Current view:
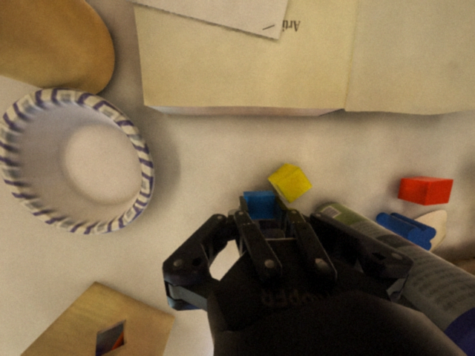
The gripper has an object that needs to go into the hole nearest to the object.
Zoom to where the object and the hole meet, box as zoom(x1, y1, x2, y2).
zoom(190, 150, 310, 270)
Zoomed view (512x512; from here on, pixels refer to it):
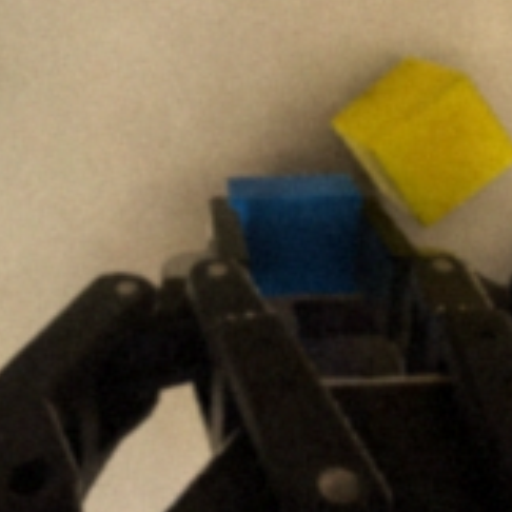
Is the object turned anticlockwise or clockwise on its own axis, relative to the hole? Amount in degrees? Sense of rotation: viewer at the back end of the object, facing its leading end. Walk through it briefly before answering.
Across its leading end, its midline runs from x=228, y=283 to x=351, y=279
Matched to the hole, that would run from x=229, y=284 to x=351, y=278
So it's rolled about 1° clockwise
Final answer: 1° clockwise
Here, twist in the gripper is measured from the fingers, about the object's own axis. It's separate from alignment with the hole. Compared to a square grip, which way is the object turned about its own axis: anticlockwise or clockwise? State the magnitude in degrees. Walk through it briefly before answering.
Across its leading end, its midline runs from x=228, y=283 to x=351, y=279
Square in the fingers, that would run from x=229, y=284 to x=350, y=278
So it's rolled about 2° clockwise
Final answer: 2° clockwise
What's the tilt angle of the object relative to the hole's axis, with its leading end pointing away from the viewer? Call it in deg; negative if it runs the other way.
+4
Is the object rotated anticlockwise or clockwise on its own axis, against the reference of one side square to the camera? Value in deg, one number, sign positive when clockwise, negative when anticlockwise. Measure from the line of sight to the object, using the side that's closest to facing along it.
-9
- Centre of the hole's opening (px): x=362, y=316
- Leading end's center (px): x=290, y=281
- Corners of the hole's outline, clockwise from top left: x=290, y=301, x=415, y=296, x=442, y=332, x=303, y=338
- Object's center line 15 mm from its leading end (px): x=290, y=233
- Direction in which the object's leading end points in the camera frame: [0.03, 0.96, 0.28]
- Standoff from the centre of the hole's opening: 11.5 mm
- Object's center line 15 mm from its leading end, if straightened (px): x=290, y=232
